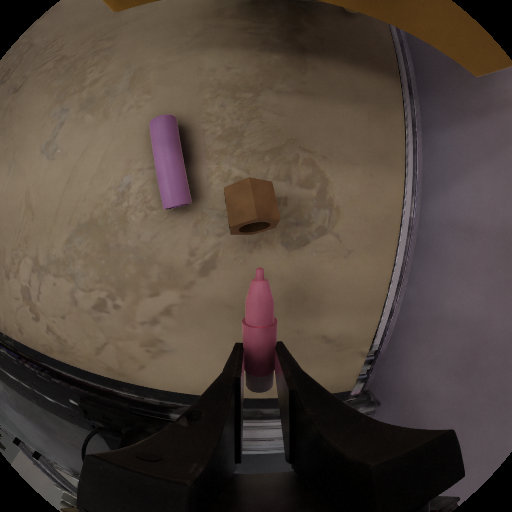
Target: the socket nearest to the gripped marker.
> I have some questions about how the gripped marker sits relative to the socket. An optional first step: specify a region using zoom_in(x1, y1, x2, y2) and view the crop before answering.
zoom_in(190, 180, 340, 330)
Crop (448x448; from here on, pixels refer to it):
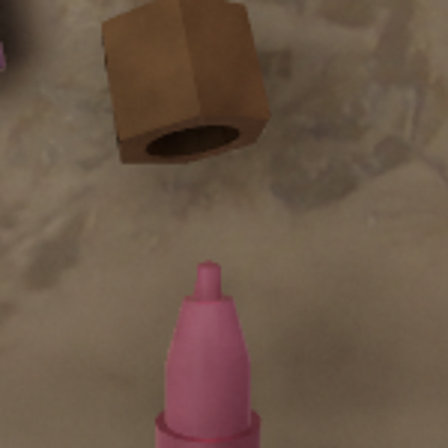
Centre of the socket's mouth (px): x=192, y=142
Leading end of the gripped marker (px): x=208, y=260
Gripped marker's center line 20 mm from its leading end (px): x=208, y=366
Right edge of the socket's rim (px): x=240, y=133
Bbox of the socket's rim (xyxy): [144, 125, 240, 157]
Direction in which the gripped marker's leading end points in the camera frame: [0.00, -0.99, -0.12]
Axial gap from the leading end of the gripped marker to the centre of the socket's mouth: 21 mm
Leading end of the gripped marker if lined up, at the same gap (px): x=213, y=256
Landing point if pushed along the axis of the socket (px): x=188, y=150
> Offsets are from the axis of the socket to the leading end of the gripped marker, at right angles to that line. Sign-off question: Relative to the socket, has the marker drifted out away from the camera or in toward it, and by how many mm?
Out away from the camera, 5 mm
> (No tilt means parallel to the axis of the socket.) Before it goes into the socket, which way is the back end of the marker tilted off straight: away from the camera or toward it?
The back end is tilted 15° away from the camera.
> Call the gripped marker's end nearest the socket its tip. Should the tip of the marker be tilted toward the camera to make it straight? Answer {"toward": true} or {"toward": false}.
{"toward": false}
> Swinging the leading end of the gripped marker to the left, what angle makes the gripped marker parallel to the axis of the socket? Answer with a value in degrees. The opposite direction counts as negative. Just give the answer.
10
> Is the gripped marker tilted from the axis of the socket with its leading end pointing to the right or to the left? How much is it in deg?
10° right
